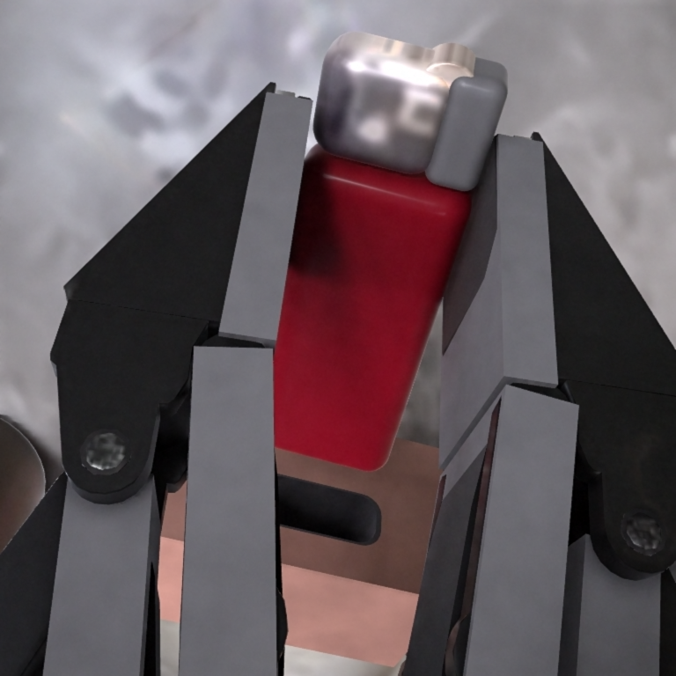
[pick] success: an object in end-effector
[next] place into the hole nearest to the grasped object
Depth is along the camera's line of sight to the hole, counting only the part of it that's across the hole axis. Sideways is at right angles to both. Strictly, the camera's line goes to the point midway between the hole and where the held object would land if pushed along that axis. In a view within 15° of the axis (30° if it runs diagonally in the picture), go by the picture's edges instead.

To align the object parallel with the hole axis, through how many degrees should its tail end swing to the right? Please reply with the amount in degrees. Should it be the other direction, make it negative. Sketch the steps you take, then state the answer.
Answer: Leading end at (322, 446)
50 mm back along its center line: (376, 233)
If it were straight, that would be at (418, 250)
The difference has a component of 44.6 px to the left
At about 6.68 px/mm, that's 44.6 / 6.68 = 6.7 mm
Its tail end leans asin(6.7 / 50) = 8° that way, so its leading end points to the right
Final answer: 8

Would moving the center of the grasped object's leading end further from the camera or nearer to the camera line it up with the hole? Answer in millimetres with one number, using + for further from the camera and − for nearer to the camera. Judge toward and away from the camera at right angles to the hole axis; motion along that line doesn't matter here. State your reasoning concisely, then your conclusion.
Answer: Leading end at (322, 446), hole at (319, 508)
Gap along the axis ≈ 22.5 mm
Pushed straight in, it lands at (292, 508)
Its miss has a component of 12.3 px nearer to the camera
Scale that way ≈ 3.91 px/mm
Offset = 12.3 / 3.91 = 3.1 mm
Final answer: 3.1

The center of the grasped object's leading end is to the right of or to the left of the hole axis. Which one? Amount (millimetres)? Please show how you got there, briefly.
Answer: Leading end at (322, 446), hole at (319, 508)
Gap along the axis ≈ 22.5 mm
Pushed straight in, it lands at (292, 508)
Its miss has a component of 23.9 px to the left
Scale that way ≈ 4.72 px/mm
Offset = 23.9 / 4.72 = 5.1 mm
Final answer: Left, 5.1 mm

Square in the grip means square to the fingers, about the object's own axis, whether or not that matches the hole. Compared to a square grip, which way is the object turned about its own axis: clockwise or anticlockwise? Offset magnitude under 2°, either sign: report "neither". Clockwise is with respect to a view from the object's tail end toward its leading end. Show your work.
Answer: Across its leading end, its midline runs from (264, 431) to (380, 461)
Square in the fingers, that would run from (262, 437) to (381, 455)
So it's rolled about 8° clockwise
Final answer: Clockwise

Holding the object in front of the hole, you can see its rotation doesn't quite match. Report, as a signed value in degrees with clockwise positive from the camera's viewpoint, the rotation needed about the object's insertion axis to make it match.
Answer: -7 degrees

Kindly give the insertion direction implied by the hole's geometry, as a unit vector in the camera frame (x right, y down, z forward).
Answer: [-0.30, 0.68, 0.67]

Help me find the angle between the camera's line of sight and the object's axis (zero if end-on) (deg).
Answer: 41°
